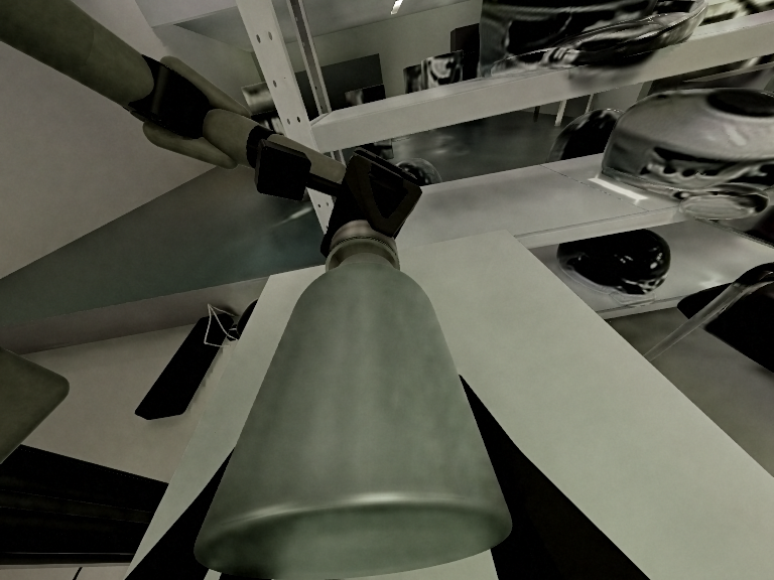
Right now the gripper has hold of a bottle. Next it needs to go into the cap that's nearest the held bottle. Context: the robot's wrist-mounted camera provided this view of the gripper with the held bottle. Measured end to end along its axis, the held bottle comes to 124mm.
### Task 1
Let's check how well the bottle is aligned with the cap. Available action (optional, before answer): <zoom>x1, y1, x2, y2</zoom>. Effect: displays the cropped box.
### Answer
<zoom>120, 110, 590, 580</zoom>
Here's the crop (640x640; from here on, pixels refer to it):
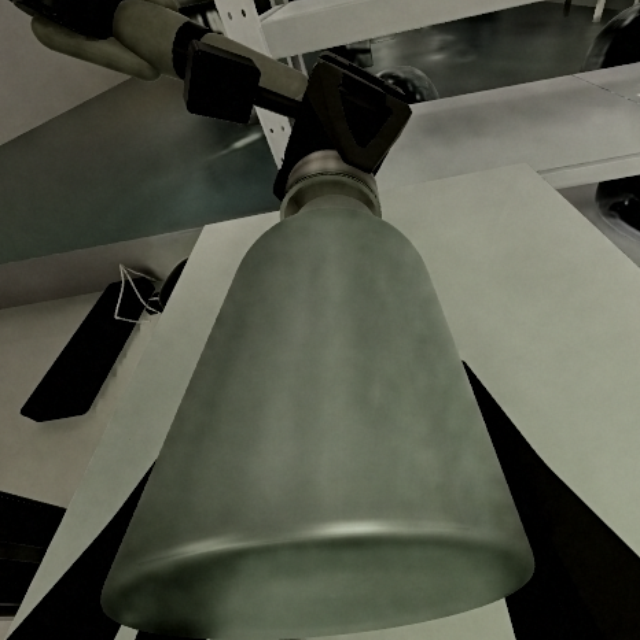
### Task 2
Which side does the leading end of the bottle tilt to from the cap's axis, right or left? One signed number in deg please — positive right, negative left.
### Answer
-0.1
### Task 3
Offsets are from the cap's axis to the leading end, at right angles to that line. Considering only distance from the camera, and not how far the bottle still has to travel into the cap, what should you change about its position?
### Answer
Move it closer to the camera
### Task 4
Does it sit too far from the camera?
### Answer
Yes.
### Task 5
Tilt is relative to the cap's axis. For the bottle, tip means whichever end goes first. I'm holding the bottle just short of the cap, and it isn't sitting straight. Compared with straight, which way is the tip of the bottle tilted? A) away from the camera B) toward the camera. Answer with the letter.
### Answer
A
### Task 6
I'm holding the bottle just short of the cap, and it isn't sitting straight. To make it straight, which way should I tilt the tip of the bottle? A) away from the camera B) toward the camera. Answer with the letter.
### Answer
B
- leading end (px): (335, 233)
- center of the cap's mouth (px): (331, 220)
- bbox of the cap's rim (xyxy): [284, 179, 377, 254]
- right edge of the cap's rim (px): (377, 222)
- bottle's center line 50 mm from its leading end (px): (334, 304)
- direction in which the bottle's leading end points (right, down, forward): [-0.07, -0.56, 0.83]
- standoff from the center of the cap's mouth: 7 mm
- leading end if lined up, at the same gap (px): (331, 228)
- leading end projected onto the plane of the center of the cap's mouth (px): (335, 225)
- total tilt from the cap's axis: 6.9 degrees
